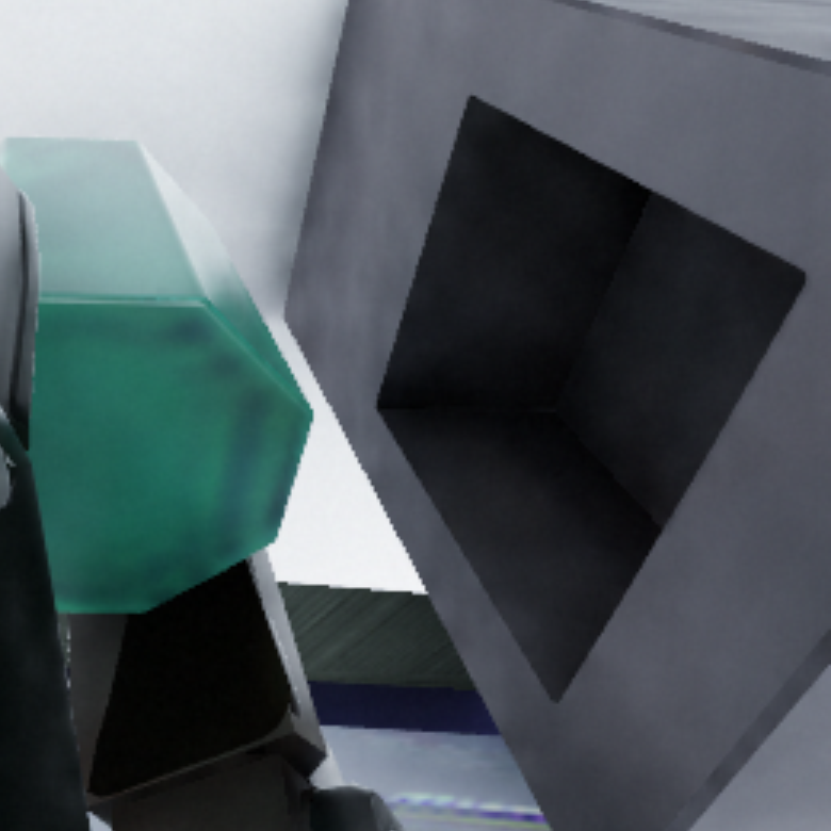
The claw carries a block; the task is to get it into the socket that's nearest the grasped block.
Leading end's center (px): (240, 360)
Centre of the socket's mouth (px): (508, 367)
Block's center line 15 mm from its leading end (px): (106, 357)
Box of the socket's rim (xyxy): [374, 90, 813, 709]
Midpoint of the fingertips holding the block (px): (54, 365)

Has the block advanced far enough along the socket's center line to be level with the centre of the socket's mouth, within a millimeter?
No
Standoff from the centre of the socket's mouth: 21.4 mm
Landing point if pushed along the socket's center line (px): (435, 364)
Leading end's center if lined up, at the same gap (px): (278, 362)
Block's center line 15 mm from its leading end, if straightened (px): (105, 358)

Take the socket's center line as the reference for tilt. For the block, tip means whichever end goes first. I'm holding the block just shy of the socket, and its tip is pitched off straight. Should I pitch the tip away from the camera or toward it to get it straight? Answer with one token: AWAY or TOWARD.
TOWARD

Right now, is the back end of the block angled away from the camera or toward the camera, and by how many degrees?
Toward the camera, 3 degrees

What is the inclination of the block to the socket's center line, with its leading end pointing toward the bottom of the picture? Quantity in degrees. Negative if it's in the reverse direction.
0

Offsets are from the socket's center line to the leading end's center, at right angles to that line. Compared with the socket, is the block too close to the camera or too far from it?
Too far

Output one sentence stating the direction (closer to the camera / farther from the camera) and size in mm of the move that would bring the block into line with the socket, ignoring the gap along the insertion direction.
Move it 13.7 mm closer to the camera.

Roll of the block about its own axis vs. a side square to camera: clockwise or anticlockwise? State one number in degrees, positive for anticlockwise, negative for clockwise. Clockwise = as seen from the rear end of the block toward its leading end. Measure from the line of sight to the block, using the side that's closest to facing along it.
-33

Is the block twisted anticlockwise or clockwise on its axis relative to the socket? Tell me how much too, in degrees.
1 degree clockwise

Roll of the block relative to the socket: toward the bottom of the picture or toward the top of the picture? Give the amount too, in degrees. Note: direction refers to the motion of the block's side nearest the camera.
1 degree down
